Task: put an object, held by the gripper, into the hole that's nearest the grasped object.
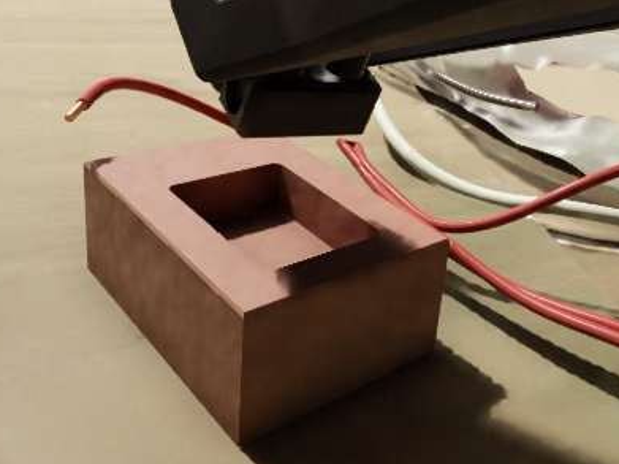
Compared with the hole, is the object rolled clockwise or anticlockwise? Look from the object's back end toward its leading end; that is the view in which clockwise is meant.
clockwise

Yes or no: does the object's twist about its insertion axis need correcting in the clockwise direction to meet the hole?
No
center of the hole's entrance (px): (272, 209)
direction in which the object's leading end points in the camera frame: [-0.39, 0.78, 0.49]
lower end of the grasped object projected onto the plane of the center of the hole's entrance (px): (261, 216)

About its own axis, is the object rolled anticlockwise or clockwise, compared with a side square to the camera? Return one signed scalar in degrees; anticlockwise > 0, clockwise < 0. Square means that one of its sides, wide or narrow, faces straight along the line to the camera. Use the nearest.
31

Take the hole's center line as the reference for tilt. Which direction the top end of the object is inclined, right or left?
It is inclined to the right.

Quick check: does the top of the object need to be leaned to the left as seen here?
Yes.

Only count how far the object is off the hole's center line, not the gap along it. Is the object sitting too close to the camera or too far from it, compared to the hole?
Too close

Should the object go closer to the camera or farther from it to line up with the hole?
Farther
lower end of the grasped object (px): (267, 78)

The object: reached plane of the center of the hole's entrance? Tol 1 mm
no

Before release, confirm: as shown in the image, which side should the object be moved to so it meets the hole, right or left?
Right

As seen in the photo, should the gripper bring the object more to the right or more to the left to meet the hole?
It should bring it more to the right.
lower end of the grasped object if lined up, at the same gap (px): (279, 74)

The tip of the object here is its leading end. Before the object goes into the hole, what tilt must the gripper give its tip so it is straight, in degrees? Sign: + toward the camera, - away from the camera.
+14°
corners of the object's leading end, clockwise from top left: (173, 20), (290, 29), (365, 140), (236, 144)
